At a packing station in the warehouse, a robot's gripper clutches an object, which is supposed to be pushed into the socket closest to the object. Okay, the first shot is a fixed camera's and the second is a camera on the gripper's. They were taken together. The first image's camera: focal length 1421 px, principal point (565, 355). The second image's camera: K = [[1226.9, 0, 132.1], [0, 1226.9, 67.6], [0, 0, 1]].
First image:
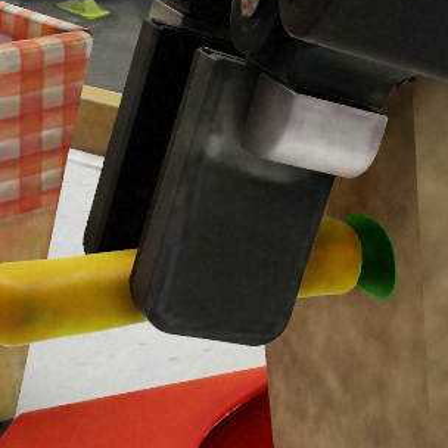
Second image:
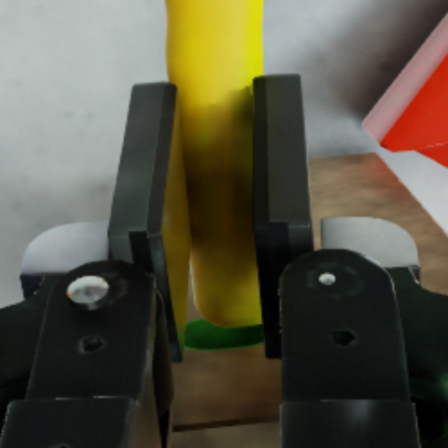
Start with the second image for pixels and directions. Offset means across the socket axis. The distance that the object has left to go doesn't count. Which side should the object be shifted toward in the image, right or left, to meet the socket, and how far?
Left, 2 mm
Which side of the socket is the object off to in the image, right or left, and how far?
Right, 2 mm
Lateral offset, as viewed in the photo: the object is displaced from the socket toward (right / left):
Right
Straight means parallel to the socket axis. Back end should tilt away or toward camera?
away
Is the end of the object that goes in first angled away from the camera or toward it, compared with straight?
away
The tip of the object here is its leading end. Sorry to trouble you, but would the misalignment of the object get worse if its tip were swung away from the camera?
Yes
